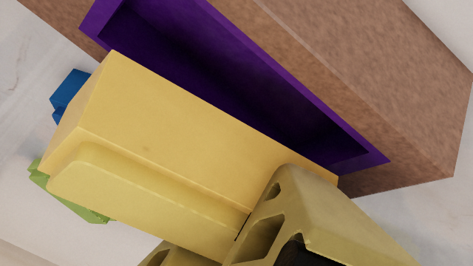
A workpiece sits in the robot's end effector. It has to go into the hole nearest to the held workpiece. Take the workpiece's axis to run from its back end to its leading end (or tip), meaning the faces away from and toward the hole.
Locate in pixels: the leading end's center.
(204,139)
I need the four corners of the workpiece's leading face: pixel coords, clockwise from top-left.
(112,48), (339,176), (264,201), (68,103)
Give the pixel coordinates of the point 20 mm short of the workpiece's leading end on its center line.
(182,212)
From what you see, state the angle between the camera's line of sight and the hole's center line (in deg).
55 degrees
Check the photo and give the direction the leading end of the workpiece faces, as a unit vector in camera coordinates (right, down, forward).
[0.22, -0.84, 0.49]
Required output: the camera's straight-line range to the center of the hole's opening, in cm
12.5 cm
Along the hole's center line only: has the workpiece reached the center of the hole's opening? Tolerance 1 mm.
No
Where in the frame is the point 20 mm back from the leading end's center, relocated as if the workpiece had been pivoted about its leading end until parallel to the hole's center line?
(167,206)
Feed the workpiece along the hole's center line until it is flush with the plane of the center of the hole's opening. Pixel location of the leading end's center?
(223,104)
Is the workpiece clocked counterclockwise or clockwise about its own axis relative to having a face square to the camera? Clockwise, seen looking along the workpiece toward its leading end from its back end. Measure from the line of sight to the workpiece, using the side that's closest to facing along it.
Clockwise
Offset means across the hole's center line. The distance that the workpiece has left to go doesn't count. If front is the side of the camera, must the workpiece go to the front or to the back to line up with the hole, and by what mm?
To the front, 6.2 mm.
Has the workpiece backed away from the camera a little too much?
Yes
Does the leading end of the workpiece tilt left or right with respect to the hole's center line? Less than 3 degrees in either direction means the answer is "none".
Left
